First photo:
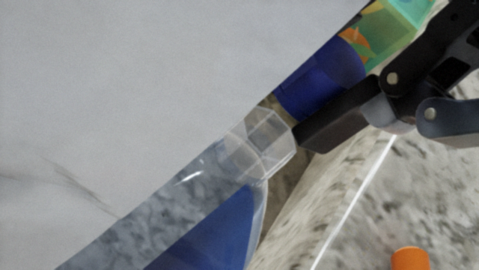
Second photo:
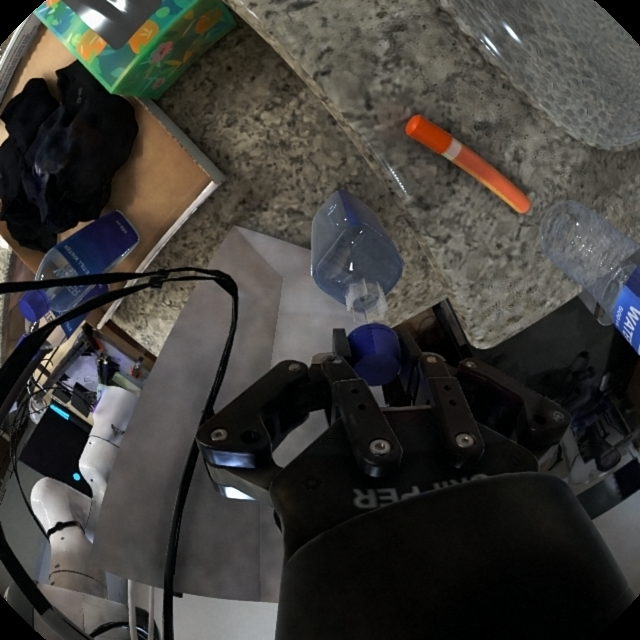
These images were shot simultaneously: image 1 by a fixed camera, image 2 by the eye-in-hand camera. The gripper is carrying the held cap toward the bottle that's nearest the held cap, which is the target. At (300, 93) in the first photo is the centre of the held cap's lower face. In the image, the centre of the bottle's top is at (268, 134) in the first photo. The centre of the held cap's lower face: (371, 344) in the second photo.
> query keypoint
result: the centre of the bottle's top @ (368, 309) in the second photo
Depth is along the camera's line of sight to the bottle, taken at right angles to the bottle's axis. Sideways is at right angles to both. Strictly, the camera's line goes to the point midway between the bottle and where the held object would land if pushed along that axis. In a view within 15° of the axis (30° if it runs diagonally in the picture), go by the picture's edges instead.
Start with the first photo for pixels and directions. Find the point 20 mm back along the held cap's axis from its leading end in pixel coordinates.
(336, 62)
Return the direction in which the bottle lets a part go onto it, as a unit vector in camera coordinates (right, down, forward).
[-0.58, 0.52, 0.63]
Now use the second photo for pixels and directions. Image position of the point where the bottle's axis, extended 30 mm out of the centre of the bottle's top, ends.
(375, 341)
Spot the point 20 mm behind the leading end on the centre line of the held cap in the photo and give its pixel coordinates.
(376, 369)
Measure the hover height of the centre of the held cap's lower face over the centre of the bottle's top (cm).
2.65 cm
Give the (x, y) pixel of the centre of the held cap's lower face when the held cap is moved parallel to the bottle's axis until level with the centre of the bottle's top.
(365, 315)
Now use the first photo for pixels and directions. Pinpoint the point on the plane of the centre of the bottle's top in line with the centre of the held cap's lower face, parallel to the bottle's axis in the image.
(257, 131)
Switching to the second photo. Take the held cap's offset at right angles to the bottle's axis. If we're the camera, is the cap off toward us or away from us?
away from us
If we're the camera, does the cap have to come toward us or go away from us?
toward us
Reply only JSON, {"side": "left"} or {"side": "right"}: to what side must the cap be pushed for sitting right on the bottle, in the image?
{"side": "right"}
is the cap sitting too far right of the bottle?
no
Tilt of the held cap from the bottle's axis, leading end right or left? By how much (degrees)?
0°
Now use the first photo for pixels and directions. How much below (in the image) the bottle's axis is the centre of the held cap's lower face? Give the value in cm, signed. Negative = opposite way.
-0.34
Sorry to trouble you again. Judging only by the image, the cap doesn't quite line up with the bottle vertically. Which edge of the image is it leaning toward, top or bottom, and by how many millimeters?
Top, 3.4 mm
